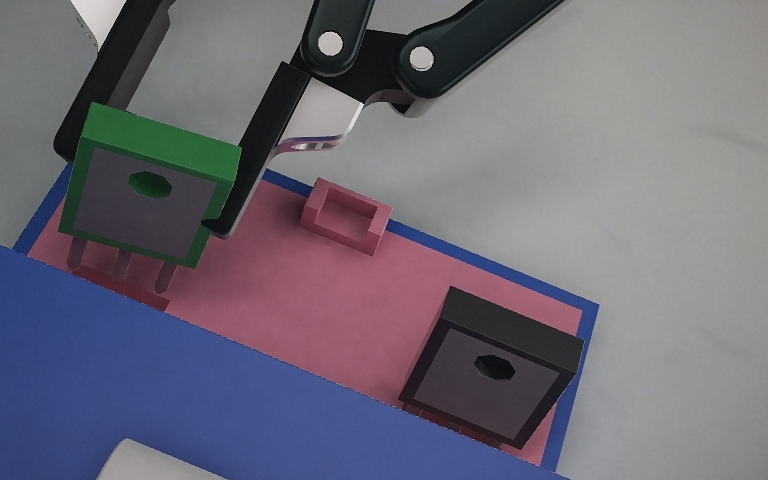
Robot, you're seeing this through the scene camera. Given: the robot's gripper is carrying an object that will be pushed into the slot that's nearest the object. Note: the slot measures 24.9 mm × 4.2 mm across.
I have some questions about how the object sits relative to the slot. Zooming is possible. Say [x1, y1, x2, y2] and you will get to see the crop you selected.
[0, 90, 280, 370]
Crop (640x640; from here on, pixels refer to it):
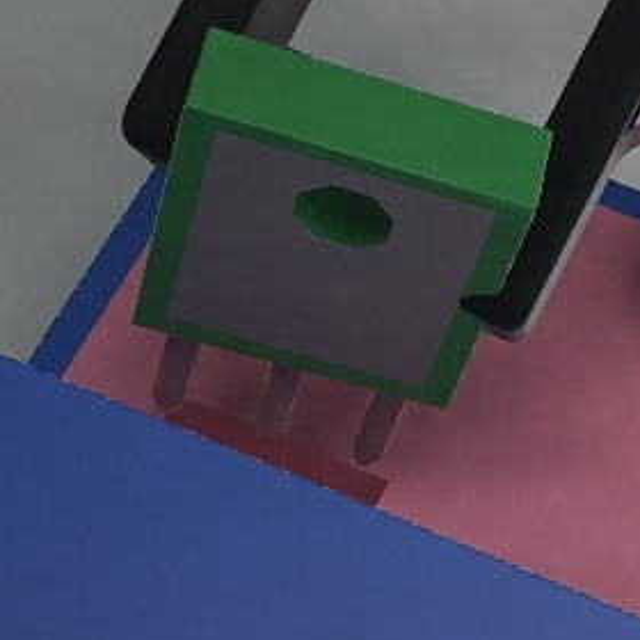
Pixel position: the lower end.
x=264, y=435
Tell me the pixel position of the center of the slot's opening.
x=267, y=450
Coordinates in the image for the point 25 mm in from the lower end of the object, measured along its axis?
x=310, y=302
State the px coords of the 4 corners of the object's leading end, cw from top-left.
x=159, y=399, x=372, y=456, x=368, y=471, x=154, y=414
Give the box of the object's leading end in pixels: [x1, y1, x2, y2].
[154, 399, 372, 471]
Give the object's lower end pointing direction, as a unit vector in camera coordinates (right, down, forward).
[-0.36, 0.52, 0.77]
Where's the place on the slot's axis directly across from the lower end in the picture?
x=267, y=437
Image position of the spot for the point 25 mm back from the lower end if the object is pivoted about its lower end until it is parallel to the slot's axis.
x=266, y=303
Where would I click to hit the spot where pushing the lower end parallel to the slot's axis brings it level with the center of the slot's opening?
x=264, y=449
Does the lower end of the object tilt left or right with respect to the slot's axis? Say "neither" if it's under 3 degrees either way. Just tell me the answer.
Left
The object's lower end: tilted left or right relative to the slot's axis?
Left
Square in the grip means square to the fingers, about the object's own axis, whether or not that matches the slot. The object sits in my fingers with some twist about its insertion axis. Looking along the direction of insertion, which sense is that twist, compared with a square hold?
Counterclockwise
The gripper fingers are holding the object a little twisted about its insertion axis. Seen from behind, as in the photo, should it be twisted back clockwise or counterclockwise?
Clockwise
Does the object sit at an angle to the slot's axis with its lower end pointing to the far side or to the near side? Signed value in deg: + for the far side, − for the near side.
-1
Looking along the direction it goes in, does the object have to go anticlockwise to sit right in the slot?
No
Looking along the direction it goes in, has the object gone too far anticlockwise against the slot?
Yes
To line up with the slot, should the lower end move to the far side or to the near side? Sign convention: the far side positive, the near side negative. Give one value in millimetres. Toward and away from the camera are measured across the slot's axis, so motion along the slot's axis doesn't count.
-0.1
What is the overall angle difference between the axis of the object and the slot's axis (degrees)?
9
